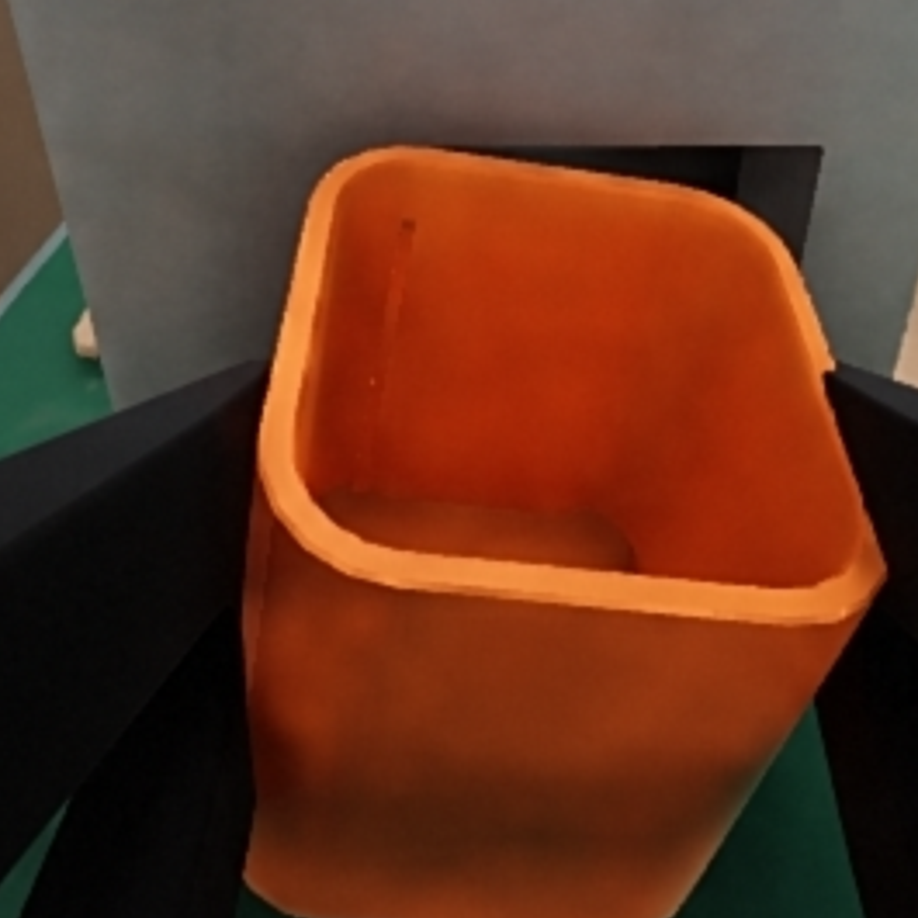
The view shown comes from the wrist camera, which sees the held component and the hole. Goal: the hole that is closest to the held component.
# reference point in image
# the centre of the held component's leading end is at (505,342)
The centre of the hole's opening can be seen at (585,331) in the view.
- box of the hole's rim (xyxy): [367, 144, 824, 483]
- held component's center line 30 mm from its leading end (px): (520,759)
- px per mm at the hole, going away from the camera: 9.1
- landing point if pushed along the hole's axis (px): (505,321)

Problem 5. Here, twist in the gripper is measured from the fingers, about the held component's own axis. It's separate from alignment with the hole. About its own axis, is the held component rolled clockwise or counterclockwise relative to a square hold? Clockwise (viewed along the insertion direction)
clockwise

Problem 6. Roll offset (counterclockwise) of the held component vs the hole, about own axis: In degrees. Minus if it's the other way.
-10.7

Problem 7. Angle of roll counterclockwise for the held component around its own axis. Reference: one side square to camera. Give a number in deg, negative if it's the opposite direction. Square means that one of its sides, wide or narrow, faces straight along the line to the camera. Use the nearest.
-12.5

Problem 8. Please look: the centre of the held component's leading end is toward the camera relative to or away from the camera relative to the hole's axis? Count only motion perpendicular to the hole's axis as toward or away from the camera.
toward

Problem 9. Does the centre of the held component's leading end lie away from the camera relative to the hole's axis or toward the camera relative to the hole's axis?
toward
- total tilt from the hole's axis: 0.4 deg
